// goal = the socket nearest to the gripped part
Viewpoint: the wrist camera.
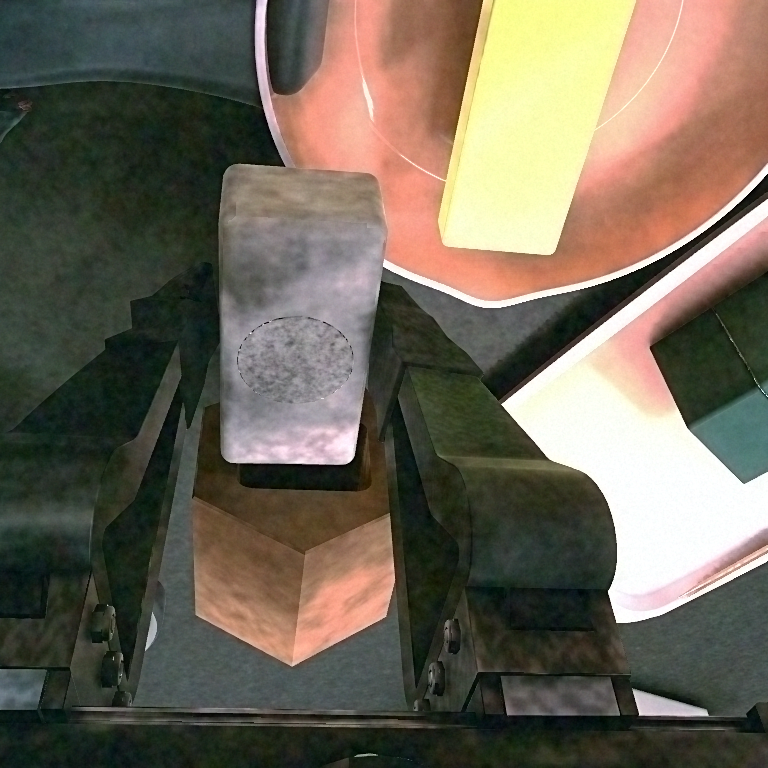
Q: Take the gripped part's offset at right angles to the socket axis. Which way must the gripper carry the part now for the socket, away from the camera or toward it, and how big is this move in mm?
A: Toward the camera, 2 mm.

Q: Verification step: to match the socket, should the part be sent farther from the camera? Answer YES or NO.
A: NO

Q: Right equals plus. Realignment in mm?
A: 4 mm

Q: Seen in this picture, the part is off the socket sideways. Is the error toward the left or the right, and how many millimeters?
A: Toward the left, 4 mm
